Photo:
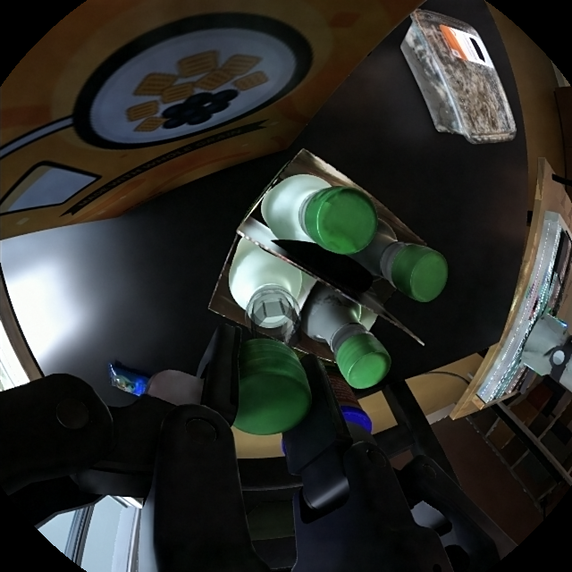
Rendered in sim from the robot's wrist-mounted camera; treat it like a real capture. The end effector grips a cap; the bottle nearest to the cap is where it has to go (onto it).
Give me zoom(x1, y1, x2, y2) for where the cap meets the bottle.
zoom(180, 260, 340, 420)
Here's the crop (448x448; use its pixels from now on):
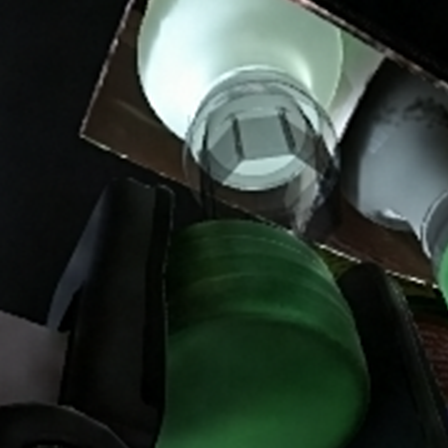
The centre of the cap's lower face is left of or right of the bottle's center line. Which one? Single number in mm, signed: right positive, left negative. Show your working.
Leading end at [227, 310], bottle at [273, 210]
Gap along the axis ≈ 21.1 mm
Pushed straight on, it lands at [218, 215]
Its miss has a component of 54.8 px left
Scale that way ≈ 7.04 px/mm
Offset = 54.8 / 7.04 = 7.8 mm
Answer: -7.8
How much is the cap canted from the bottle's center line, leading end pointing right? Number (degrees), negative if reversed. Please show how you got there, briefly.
Leading end at [227, 310]
10 mm back along its center line: [237, 366]
If it were straight, that would be at [233, 371]
The difference has a component of 5.2 px right
At about 9.68 px/mm, that's 5.2 / 9.68 = 0.5 mm
Its rear end leans asin(0.5 / 10) = 3° that way, so its leading end points left
Answer: -3
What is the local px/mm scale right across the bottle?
7.0
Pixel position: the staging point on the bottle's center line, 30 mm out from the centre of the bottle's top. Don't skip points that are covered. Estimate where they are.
[306, 356]
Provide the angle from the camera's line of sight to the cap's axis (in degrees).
36 degrees
